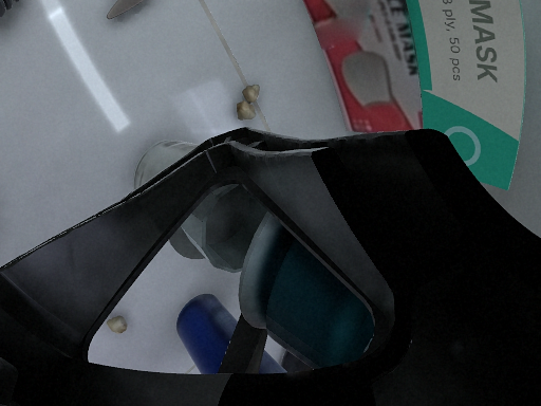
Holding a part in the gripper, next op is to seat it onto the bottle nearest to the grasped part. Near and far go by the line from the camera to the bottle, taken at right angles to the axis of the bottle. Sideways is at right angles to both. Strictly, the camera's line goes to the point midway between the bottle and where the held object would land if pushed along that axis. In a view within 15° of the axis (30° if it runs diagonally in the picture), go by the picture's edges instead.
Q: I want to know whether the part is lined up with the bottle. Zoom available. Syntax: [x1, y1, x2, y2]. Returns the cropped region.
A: [130, 90, 390, 350]
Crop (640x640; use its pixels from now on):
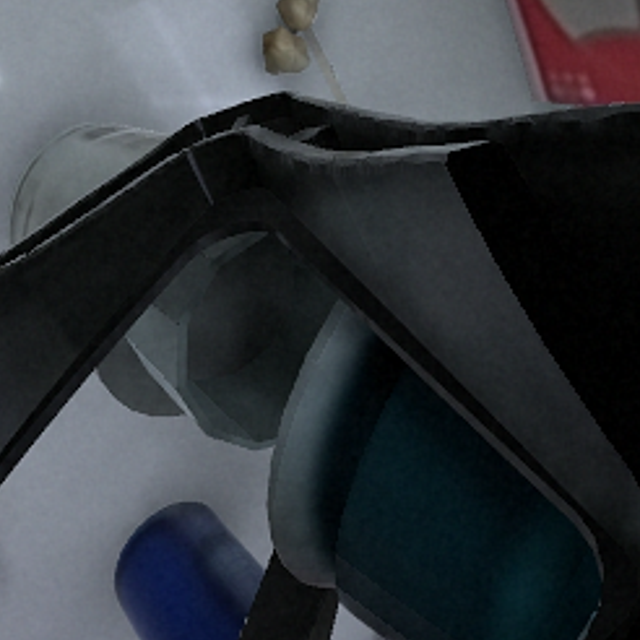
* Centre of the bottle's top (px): [289, 340]
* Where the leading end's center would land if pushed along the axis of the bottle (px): [292, 316]
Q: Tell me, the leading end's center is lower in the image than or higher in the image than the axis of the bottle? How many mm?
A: Higher, 2.8 mm
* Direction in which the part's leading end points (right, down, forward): [-0.62, -0.26, 0.74]
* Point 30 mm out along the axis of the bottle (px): [472, 452]
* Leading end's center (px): [436, 397]
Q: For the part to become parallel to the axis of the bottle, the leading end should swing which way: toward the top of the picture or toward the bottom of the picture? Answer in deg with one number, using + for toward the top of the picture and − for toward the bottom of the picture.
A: 0
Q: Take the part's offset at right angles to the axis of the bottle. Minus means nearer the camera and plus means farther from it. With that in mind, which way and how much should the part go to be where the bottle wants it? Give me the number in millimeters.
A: +1.6 mm
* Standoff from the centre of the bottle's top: 24.6 mm
